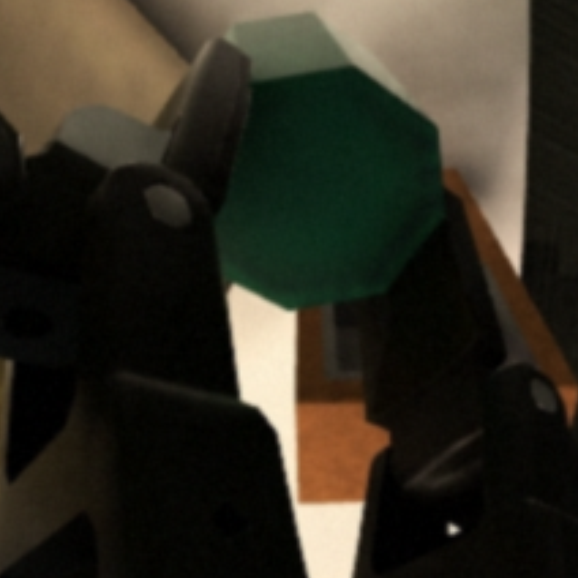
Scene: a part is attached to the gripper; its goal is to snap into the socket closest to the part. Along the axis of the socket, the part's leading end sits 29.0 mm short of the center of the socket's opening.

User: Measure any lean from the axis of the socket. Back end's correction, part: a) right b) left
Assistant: a
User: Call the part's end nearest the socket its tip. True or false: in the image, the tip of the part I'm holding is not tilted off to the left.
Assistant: True
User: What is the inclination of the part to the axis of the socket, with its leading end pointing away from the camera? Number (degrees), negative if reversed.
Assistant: 5
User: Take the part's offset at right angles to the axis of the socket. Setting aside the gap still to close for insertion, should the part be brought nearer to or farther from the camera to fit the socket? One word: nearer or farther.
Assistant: farther
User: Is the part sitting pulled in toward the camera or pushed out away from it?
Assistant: Pulled in toward the camera, 21.5 mm.
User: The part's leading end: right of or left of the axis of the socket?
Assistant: Left
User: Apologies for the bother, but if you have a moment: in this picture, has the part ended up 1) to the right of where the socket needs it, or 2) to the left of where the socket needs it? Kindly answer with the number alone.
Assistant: 2
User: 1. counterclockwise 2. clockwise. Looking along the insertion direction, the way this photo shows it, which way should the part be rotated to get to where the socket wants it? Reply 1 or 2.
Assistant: 2
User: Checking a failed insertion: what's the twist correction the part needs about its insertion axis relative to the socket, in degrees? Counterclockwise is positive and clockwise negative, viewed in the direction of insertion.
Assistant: -7°
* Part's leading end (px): (318, 240)
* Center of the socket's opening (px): (418, 314)
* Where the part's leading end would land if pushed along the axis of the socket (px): (318, 366)
